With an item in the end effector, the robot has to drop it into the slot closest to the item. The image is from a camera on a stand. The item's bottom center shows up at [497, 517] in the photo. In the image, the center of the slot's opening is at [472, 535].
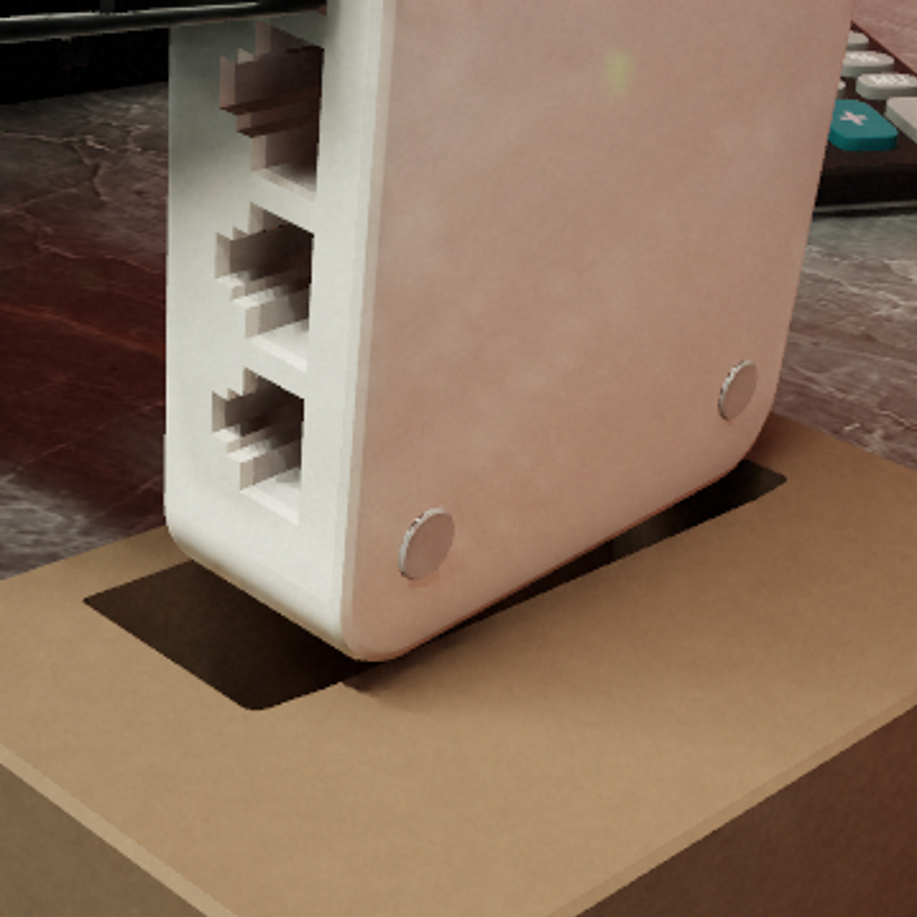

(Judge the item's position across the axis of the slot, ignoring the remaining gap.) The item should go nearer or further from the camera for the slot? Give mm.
Further, 1 mm.

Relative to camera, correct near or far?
Far

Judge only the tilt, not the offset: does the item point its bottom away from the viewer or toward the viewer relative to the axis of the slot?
Away

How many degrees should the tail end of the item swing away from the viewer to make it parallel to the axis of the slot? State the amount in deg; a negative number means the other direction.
4

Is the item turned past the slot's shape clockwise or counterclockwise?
counterclockwise

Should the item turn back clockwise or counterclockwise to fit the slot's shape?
clockwise

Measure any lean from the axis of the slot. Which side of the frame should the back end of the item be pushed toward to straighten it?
Left

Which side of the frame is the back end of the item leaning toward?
Right
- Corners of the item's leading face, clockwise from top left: [195, 575], [594, 396], [745, 470], [370, 678]
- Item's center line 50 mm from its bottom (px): [554, 42]
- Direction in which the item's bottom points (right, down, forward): [-0.19, 0.83, 0.53]
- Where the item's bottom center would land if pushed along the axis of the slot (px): [497, 540]
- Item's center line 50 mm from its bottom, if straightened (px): [506, 26]
